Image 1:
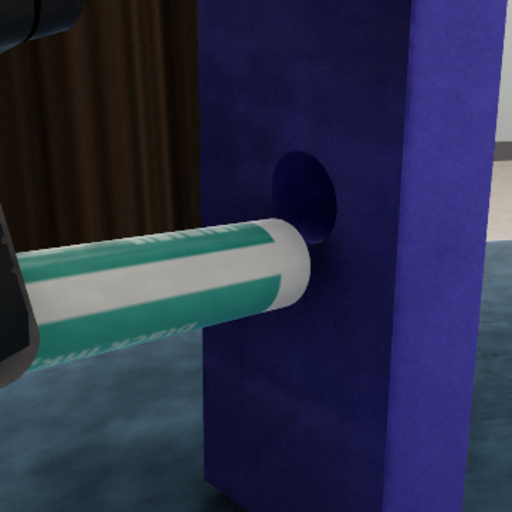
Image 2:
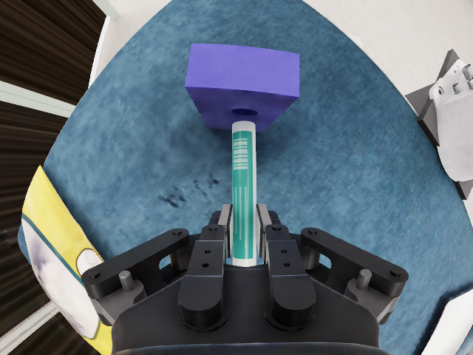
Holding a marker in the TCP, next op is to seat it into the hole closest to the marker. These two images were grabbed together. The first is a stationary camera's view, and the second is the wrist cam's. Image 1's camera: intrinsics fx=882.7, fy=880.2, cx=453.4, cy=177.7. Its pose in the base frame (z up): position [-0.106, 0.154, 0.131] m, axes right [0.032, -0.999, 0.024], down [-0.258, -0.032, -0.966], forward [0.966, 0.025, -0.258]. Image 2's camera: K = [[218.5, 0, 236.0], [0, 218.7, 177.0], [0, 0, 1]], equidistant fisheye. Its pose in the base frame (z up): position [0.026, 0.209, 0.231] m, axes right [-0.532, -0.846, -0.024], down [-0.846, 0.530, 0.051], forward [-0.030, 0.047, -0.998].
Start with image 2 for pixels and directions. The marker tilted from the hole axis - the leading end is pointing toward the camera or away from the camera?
away

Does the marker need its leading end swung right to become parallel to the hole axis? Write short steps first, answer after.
Leading end at (243, 124)
50 mm back along its center line: (244, 193)
If it were straight, that would be at (238, 192)
The difference has a component of 5.8 px right
At about 1.39 px/mm, that's 5.8 / 1.39 = 4.2 mm
Its tail end leans asin(4.2 / 50) = 5° that way, so its leading end points left
Final answer: yes

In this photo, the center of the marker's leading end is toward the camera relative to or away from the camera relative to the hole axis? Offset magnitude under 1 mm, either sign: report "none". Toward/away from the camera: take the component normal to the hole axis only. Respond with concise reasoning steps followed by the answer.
Image 2: leading end at (243, 124), hole at (244, 112)
Image 1: leading end at (278, 262), hole at (303, 197)
Let g be the gap along the axis, d the offset away from image 2's camera, and s the offset to the right in image 2
s ≈ 0.1 mm
In image 2 it looks 9.3 mm out along the axis: 0.97 g + 0.25 d = 9.3
In image 1 it looks 10.7 mm across the axis (down is positive): 0.93 d + 0.37 s = 10.7
Solving: g = 6.6 mm, d = 11.5 mm
Final answer: away

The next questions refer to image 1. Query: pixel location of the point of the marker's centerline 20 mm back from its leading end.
(195, 278)

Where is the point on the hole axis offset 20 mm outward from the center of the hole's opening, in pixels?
(217, 220)

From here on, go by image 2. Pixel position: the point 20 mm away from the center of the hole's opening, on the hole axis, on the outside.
(242, 140)

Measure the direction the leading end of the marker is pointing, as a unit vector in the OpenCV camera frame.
[0.00, -1.00, 0.10]

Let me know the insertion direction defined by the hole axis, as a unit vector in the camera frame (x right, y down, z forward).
[0.08, -1.00, -0.05]

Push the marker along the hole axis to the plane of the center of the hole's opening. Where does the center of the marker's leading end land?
(244, 115)

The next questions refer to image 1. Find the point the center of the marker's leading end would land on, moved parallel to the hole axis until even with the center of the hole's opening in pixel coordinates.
(304, 253)

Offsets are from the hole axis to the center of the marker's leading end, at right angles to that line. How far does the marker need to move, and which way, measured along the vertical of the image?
10.6 mm toward the top

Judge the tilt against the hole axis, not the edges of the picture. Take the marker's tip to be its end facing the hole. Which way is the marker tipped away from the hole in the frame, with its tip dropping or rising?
dropping
